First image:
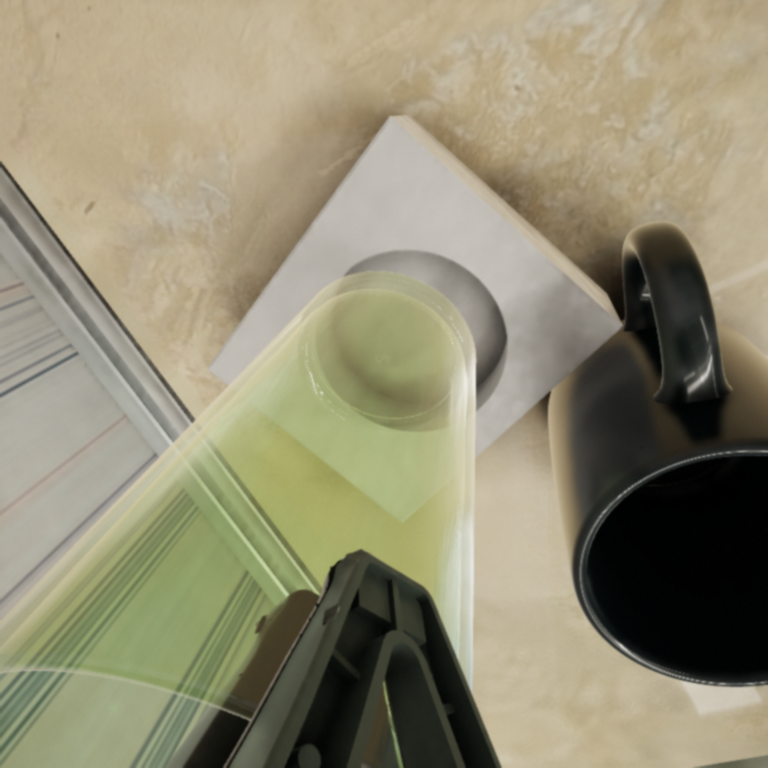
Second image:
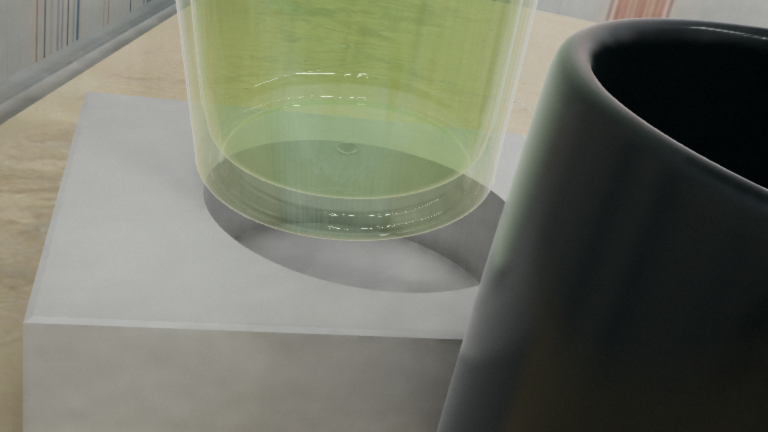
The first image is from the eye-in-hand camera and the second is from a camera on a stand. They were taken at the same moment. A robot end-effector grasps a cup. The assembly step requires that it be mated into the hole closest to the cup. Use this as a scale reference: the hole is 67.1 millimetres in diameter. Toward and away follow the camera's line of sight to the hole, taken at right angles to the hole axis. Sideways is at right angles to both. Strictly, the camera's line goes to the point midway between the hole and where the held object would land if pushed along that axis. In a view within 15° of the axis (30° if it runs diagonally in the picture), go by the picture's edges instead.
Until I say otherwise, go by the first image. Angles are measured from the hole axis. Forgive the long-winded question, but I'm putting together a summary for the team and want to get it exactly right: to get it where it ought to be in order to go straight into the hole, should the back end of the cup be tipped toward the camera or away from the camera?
Toward
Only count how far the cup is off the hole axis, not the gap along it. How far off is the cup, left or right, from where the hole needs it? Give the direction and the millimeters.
6 mm left
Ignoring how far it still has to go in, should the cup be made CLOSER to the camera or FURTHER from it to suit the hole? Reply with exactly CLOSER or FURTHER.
CLOSER
